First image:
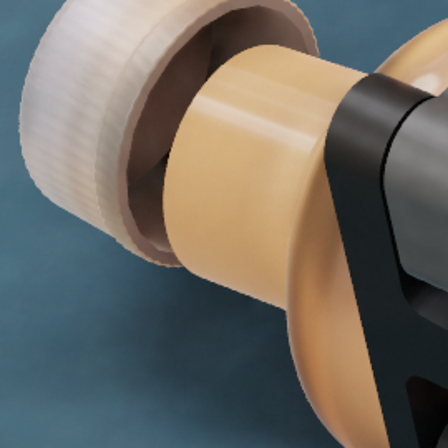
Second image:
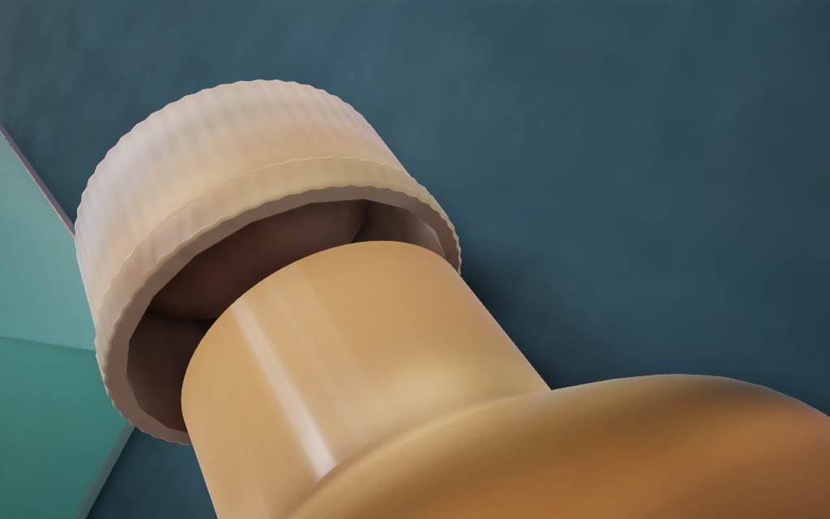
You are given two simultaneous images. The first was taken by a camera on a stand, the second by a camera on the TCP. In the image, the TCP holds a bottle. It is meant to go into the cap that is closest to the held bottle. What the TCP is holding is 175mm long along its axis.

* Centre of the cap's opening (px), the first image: (220, 131)
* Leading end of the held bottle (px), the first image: (244, 163)
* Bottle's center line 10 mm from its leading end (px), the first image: (299, 182)
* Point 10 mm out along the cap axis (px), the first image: (273, 157)
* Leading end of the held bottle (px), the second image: (335, 364)
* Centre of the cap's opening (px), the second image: (299, 330)
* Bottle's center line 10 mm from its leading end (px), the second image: (372, 431)
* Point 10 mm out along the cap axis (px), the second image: (334, 400)
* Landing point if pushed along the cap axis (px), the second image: (321, 337)
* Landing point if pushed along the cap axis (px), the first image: (223, 152)
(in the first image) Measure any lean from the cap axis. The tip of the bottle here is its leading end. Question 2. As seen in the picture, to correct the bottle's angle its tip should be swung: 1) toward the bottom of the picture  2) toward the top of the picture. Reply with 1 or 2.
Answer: 2
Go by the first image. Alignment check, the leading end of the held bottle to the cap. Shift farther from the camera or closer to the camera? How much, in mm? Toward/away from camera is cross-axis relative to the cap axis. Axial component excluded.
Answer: 2.8 mm closer
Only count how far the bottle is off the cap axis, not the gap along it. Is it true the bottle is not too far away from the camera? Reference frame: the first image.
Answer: No
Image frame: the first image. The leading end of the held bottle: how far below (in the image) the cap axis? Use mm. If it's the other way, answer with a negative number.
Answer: 2.4
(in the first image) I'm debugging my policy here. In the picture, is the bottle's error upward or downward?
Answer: Downward
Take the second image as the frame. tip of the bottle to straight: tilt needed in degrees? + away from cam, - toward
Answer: -6°
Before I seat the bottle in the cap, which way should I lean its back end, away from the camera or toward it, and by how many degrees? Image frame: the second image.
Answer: Away from the camera, by 6 degrees.
